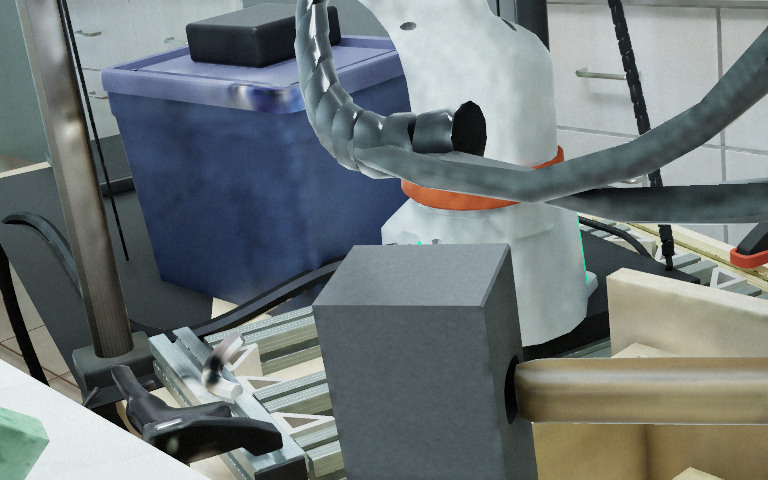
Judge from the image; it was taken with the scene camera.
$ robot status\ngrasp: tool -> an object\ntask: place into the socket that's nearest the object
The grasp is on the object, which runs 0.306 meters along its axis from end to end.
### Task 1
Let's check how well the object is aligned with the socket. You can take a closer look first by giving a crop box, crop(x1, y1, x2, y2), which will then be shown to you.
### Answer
crop(458, 170, 768, 480)
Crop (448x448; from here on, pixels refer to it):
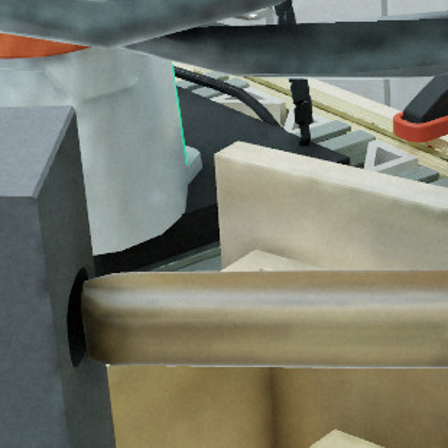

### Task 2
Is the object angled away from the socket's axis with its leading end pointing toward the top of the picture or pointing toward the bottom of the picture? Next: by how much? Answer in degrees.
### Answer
Down, 1.3 deg

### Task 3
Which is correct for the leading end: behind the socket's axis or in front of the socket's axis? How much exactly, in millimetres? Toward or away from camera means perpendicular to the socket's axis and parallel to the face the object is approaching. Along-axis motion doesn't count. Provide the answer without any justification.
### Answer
Behind, 5.4 mm

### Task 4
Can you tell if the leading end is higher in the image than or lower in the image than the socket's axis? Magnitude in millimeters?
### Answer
Lower, 0.4 mm
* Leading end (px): (88, 319)
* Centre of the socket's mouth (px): (79, 316)
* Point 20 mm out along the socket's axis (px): (204, 319)
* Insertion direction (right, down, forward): [-0.95, 0.02, 0.32]
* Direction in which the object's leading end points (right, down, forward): [-0.95, 0.04, 0.32]
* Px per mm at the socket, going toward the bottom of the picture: 6.3

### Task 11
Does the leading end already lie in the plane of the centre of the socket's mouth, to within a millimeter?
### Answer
Yes
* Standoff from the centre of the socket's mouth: 0.3 mm
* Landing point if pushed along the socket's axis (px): (86, 319)
